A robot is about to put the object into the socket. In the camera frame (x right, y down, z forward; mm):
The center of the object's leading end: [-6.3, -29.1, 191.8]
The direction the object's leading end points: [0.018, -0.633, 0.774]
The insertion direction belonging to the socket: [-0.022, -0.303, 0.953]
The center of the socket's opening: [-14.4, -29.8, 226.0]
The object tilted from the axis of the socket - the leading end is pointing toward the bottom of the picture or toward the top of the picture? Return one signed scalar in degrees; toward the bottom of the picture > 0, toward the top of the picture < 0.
-21.6
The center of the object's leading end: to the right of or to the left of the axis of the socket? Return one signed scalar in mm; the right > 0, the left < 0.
7
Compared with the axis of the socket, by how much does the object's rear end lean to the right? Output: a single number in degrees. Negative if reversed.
-2.2
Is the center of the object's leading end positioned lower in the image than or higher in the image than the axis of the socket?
higher
